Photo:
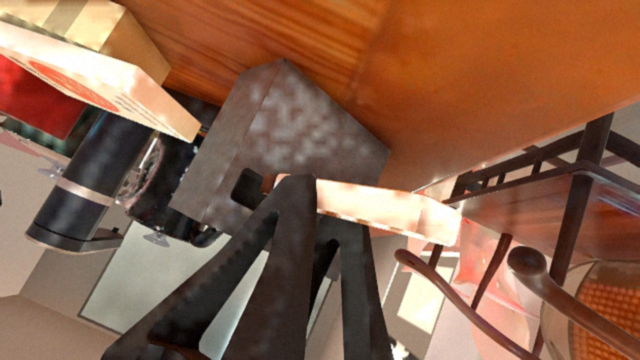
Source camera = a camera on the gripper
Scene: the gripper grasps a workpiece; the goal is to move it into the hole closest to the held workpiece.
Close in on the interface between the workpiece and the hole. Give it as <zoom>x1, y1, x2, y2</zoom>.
<zoom>200, 40, 490, 330</zoom>
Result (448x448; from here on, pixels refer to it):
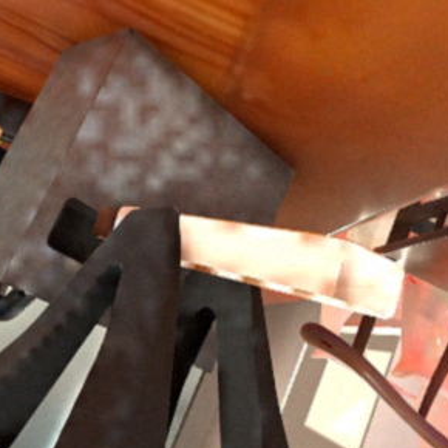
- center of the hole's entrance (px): [94, 239]
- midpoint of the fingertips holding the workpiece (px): [194, 230]
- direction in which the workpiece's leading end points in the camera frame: [-0.63, -0.09, 0.77]
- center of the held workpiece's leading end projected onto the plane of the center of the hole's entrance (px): [115, 228]
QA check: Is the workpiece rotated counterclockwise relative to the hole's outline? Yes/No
Yes
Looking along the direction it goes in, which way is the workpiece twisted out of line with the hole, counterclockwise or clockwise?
It's twisted 10° counterclockwise out of line.
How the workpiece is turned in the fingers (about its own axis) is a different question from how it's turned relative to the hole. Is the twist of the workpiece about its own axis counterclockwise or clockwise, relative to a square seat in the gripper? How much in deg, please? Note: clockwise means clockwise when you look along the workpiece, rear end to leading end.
counterclockwise, 11°
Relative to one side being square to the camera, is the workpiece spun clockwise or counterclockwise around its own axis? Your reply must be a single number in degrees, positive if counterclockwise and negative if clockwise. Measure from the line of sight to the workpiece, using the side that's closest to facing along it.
-6
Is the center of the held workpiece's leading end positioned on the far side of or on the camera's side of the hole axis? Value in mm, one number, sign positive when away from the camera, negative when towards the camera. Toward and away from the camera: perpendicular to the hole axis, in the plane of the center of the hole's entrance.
5.4
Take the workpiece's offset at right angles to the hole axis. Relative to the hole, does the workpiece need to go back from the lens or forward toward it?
Forward toward the lens, 5.4 mm.
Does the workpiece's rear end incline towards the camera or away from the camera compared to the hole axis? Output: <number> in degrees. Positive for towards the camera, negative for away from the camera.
-1
